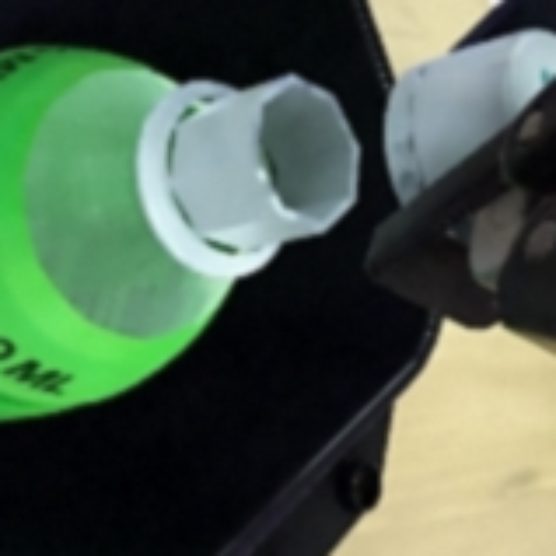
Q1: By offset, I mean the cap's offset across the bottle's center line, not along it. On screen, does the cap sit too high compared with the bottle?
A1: No

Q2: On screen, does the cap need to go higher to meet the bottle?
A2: Yes

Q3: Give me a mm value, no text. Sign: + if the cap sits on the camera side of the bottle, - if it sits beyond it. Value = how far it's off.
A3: -9

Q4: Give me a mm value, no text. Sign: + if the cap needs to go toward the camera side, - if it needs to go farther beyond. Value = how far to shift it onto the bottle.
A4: 9
